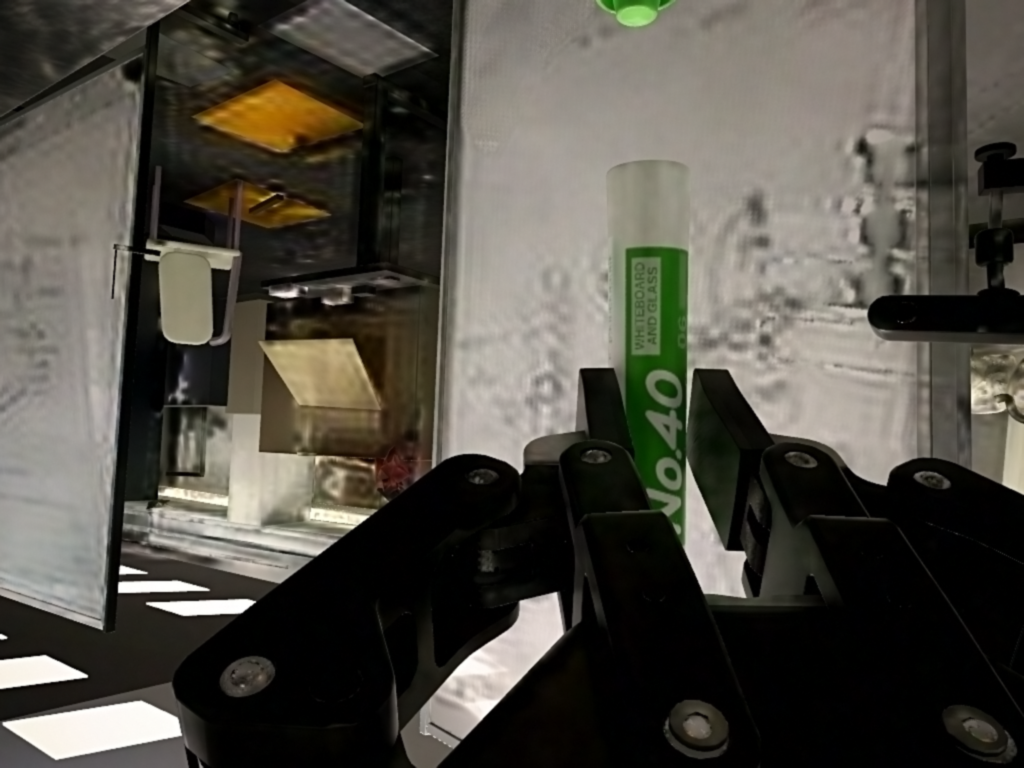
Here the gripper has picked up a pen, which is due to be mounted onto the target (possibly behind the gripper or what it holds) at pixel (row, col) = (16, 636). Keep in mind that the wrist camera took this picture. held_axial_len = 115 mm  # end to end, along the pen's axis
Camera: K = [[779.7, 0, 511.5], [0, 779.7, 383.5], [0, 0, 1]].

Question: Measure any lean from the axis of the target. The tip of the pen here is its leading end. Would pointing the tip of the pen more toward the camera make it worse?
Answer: Yes
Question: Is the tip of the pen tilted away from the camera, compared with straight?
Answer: No
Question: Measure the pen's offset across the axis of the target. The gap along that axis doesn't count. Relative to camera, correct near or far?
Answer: Near
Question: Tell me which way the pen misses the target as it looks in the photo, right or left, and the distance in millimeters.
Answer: Right, 3.2 millimeters
